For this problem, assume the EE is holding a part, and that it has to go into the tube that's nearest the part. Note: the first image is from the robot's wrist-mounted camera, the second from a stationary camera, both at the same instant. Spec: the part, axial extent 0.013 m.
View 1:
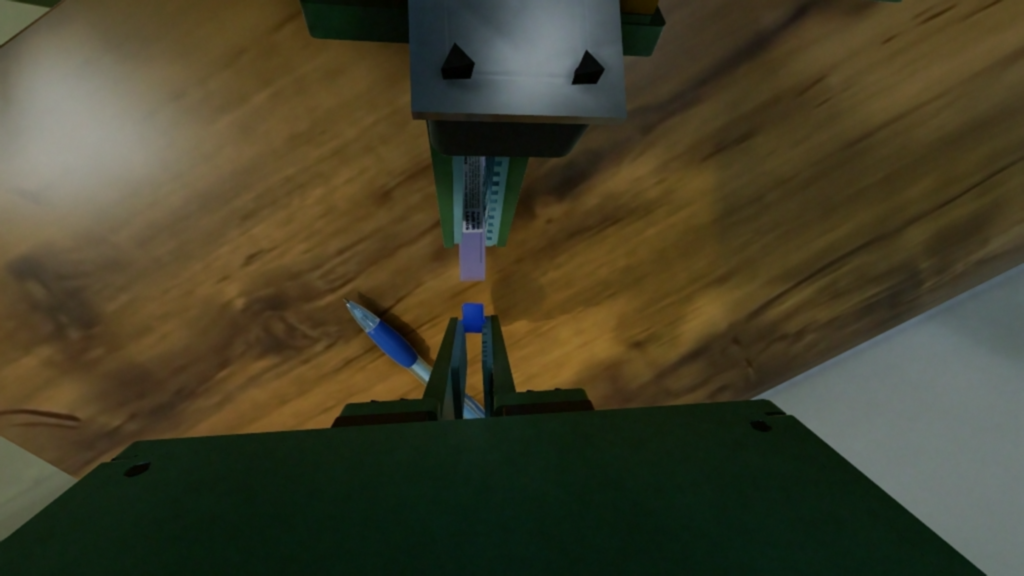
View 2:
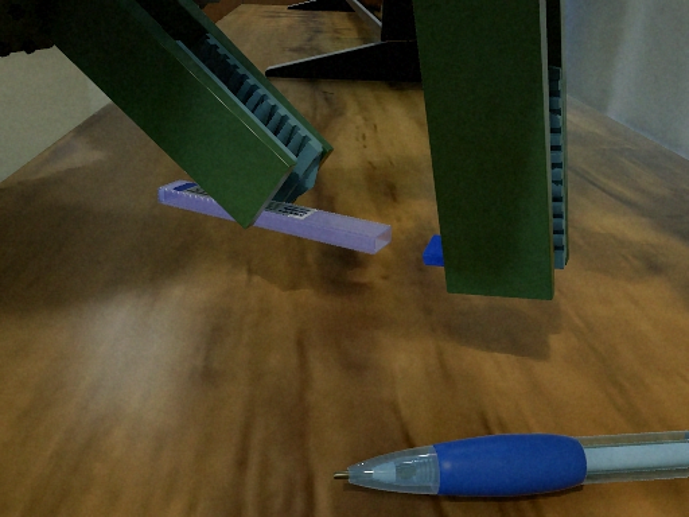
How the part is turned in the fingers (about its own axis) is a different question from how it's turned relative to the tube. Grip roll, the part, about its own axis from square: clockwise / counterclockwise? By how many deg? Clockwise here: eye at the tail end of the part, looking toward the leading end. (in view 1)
10° counterclockwise
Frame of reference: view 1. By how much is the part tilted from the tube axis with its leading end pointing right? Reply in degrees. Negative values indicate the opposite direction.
-3
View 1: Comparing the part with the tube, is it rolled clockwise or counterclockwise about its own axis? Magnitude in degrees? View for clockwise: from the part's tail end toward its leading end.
15° counterclockwise
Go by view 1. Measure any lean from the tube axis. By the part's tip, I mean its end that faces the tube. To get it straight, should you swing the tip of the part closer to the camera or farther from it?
closer
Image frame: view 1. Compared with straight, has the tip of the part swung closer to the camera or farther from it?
farther
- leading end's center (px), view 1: (472, 304)
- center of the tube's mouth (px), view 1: (472, 278)
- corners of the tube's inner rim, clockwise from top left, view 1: (461, 277), (483, 276), (483, 280), (461, 281)
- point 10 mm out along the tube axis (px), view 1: (472, 299)
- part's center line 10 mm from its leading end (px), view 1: (474, 325)
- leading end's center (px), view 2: (428, 249)
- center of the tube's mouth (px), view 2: (383, 239)
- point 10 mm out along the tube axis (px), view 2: (419, 248)
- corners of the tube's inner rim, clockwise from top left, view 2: (375, 238), (391, 227), (390, 241), (374, 252)
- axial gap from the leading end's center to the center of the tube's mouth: 12.5 mm
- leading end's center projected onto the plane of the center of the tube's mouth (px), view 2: (383, 239)
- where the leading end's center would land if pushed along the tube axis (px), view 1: (472, 278)
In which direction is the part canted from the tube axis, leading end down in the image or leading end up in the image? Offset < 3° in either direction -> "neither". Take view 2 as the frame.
down
